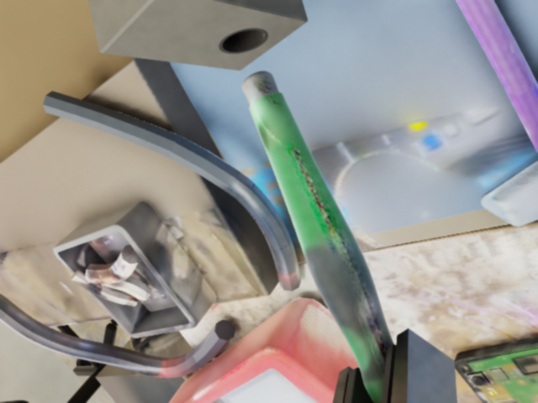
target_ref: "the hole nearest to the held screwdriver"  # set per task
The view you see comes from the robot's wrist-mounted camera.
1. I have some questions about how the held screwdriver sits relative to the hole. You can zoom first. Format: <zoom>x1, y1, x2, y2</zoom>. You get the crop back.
<zoom>150, 0, 360, 210</zoom>
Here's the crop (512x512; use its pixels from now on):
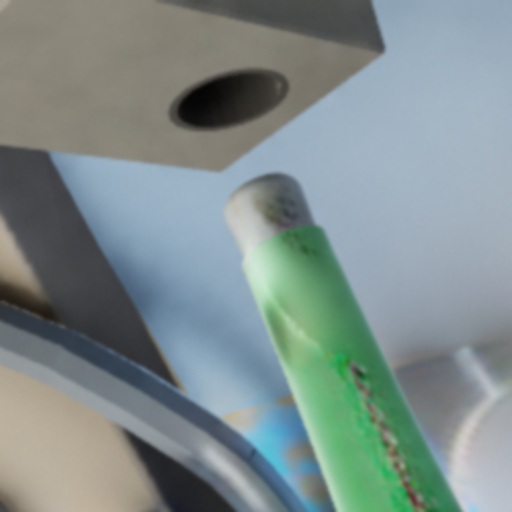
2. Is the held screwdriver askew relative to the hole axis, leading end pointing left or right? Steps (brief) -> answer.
Leading end at (257, 189)
30 mm back along its center line: (358, 418)
If it were straight, that would be at (322, 432)
The difference has a component of 37.9 px right
At about 8.85 px/mm, that's 37.9 / 8.85 = 4.3 mm
Its tail end leans asin(4.3 / 30) = 8° that way, so its leading end points left
Final answer: left
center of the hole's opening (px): (229, 101)
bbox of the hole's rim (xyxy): [177, 73, 280, 127]
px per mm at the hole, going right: 8.5
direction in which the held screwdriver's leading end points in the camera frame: [-0.39, -0.90, 0.18]
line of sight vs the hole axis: 65°
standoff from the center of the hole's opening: 11.4 mm
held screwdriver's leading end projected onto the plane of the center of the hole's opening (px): (233, 100)
